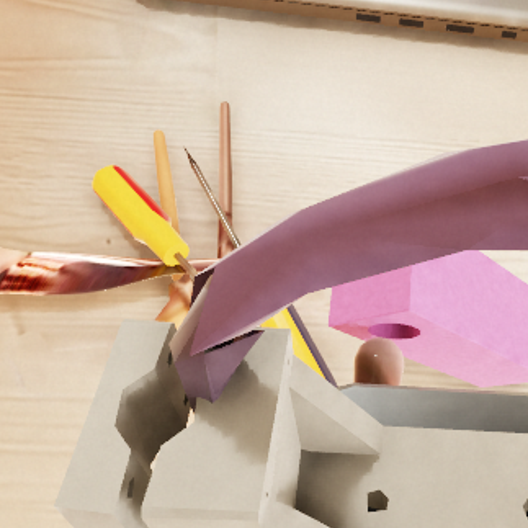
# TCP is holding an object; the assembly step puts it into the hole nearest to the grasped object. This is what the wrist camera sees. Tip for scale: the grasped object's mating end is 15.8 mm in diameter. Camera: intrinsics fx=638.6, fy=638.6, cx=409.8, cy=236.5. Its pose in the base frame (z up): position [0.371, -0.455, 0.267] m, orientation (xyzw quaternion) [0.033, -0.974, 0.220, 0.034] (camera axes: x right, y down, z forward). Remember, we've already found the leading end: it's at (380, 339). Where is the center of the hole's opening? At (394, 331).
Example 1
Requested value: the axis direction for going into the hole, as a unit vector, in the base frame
[0.00, -1.00, 0.00]

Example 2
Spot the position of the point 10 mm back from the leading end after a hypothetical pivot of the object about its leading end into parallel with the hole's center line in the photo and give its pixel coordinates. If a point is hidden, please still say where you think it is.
(378, 370)

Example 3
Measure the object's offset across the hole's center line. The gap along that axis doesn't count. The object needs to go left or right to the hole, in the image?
Right

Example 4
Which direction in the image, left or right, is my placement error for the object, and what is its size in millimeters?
Left, 4.2 mm

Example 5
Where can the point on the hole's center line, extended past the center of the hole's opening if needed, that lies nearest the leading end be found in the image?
(393, 340)

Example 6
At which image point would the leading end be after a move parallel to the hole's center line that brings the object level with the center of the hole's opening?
(381, 330)

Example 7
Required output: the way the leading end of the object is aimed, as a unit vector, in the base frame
[0.01, -0.99, -0.12]

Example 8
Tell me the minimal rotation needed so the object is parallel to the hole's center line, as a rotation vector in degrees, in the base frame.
[-7, 0, -1]

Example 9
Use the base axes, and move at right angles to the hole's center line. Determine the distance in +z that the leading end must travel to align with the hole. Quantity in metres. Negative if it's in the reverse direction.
0.0001

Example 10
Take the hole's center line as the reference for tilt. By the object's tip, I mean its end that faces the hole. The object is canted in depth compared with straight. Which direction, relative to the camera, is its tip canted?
Away from the camera

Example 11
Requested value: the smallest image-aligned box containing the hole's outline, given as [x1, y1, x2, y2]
[367, 323, 420, 339]
